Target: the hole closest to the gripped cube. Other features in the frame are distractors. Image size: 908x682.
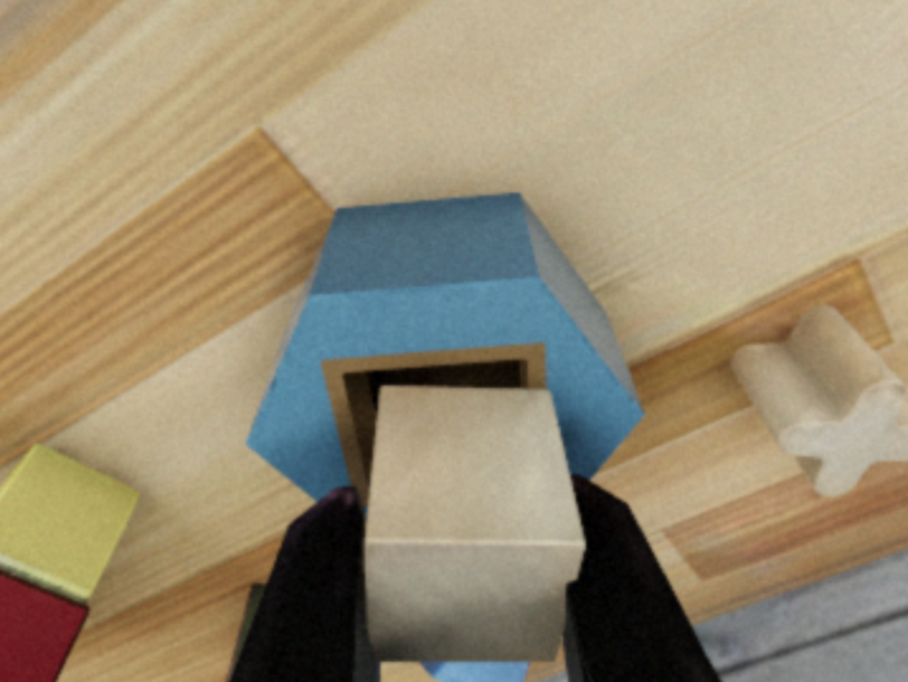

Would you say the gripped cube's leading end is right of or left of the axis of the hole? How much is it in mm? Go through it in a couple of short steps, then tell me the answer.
Leading end at (460, 445), hole at (442, 432)
Gap along the axis ≈ 0.5 mm
Pushed straight in, it lands at (460, 443)
Its miss has a component of 17.1 px right
Scale that way ≈ 5.48 px/mm
Offset = 17.1 / 5.48 = 3.1 mm
=> right, 3.1 mm
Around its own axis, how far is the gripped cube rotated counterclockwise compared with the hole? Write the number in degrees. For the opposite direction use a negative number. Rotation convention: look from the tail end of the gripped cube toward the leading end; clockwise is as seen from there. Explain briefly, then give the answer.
Across its leading end, its midline runs from (379, 444) to (539, 447)
Matched to the hole, that would run from (380, 452) to (540, 439)
So it's rolled about 9° clockwise
=> -9
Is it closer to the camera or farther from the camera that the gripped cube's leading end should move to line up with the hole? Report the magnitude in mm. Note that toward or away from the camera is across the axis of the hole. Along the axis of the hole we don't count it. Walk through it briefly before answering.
Leading end at (460, 445), hole at (442, 432)
Gap along the axis ≈ 0.5 mm
Pushed straight in, it lands at (460, 443)
Its miss has a component of 12.0 px farther from the camera
Scale that way ≈ 3.9 px/mm
Offset = 12.0 / 3.9 = 3.1 mm
=> closer, 3.1 mm
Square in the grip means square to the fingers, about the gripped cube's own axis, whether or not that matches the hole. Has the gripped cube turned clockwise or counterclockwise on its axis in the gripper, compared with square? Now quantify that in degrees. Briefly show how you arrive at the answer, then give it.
Across its leading end, its midline runs from (379, 444) to (539, 447)
Square in the fingers, that would run from (380, 452) to (540, 439)
So it's rolled about 8° clockwise
=> clockwise, 8°
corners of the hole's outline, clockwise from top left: (341, 372), (527, 358), (532, 484), (370, 496)
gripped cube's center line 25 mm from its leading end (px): (466, 577)
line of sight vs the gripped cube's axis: 48°
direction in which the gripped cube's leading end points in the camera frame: [-0.03, -0.49, 0.87]
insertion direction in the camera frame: [-0.01, -0.49, 0.87]
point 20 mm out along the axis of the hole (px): (442, 531)
